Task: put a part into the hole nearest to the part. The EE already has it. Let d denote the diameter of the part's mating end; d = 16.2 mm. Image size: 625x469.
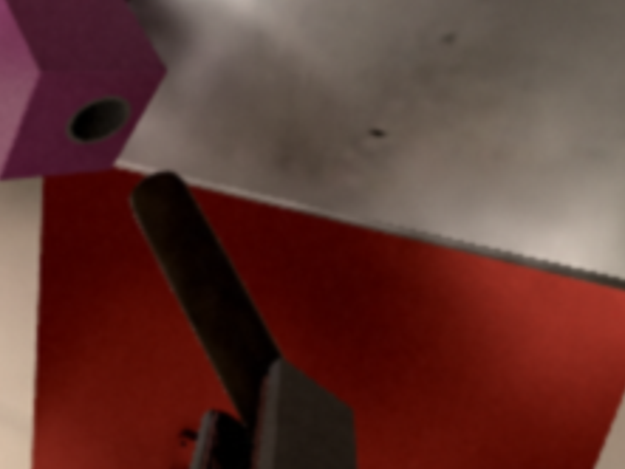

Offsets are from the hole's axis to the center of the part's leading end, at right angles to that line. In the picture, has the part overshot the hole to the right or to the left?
It has overshot to the right.
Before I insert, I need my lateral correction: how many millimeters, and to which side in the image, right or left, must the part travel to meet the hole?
5 mm, left
